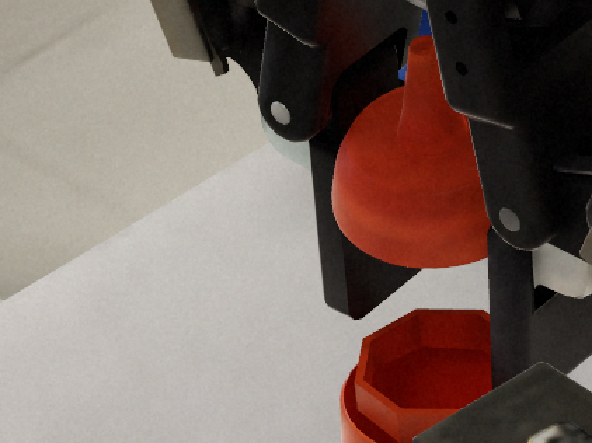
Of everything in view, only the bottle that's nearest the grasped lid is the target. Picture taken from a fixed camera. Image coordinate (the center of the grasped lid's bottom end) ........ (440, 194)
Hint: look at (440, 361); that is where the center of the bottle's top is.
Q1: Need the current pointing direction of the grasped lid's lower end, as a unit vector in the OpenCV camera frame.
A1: [0.11, 0.69, 0.72]
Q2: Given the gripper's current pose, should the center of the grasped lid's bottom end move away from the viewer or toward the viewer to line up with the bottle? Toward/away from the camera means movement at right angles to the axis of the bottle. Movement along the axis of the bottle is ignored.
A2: toward
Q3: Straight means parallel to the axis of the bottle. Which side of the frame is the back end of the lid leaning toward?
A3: Left
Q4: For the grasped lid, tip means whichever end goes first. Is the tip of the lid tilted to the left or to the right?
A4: The tip is tilted to the right.
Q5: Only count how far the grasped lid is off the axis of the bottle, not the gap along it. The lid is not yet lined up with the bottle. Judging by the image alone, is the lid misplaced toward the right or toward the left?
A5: Toward the right
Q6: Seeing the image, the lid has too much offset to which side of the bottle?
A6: The right
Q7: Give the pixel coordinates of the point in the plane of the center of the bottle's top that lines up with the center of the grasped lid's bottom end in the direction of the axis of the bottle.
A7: (454, 338)
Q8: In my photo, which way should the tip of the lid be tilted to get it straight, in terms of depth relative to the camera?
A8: Toward the camera
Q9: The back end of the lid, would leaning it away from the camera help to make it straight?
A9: Yes
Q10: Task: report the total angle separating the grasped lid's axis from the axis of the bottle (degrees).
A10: 7.0°
